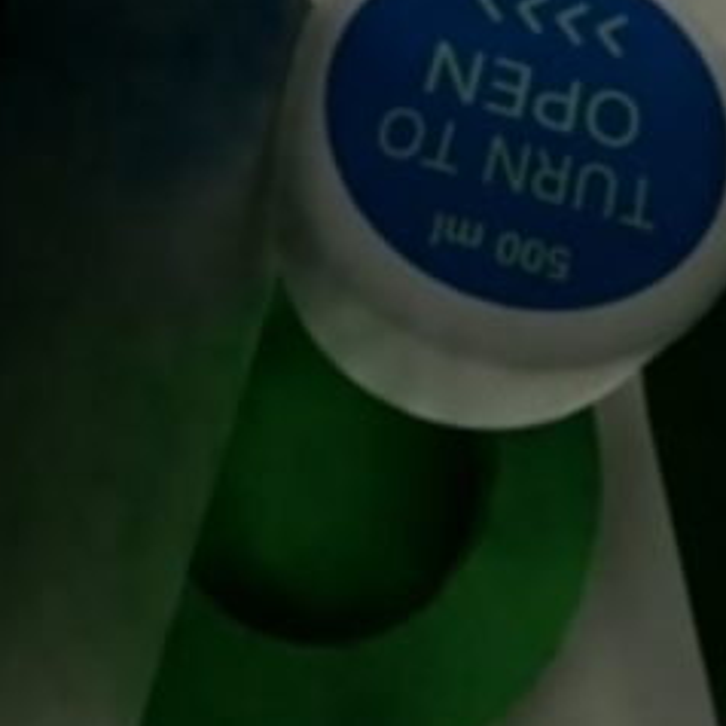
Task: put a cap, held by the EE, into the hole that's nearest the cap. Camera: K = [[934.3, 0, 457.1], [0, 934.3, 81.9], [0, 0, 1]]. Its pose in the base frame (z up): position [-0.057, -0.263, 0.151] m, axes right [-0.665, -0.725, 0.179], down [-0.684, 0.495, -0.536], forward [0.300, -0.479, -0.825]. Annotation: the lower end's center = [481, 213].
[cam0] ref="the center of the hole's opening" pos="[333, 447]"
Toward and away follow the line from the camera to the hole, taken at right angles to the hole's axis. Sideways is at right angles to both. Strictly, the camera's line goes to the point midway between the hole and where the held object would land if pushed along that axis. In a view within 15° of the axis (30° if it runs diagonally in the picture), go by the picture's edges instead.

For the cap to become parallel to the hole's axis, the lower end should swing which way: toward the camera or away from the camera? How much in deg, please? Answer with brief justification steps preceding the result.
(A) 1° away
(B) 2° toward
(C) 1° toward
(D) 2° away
If it were straight, the cap would be seen about 27° from end-on
It's seen about 25° from end-on
Its top leans 27 - 25 = 2° toward the camera, so its lower end points away from the camera
So: B

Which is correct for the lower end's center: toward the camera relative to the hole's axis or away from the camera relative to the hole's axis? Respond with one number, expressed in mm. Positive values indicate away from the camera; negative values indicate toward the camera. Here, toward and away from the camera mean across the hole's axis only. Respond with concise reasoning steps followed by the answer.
Lower end at [481, 213], hole at [333, 447]
Gap along the axis ≈ 31.6 mm
Pushed straight in, it lands at [419, 343]
Its miss has a component of 128.7 px away from the camera
Scale that way ≈ 10.35 px/mm
Offset = 128.7 / 10.35 = 12.4 mm
So: 12.4

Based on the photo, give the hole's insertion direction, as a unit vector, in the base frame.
[0.00, 0.00, -1.00]

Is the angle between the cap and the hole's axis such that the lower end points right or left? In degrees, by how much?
0°

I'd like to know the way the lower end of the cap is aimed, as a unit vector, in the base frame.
[0.02, -0.04, -1.00]

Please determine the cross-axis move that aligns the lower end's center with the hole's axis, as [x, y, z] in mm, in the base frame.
[-2.2, 12.8, 0.0]

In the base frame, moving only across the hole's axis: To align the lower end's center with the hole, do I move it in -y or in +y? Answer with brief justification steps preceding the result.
Move right ≈ -3.8 mm, along [-0.89, -0.45, 0.00]
Move away from the camera ≈ -12.4 mm, along [0.45, -0.89, 0.00]
y: -3.8 × -0.45 + -12.4 × -0.89 = 12.7 mm
So: +y
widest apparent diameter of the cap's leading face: 414 px
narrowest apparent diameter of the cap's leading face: 377 px
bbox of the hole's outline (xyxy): [157, 285, 499, 644]
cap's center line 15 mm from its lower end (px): [527, 119]
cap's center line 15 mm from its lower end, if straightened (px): [530, 110]
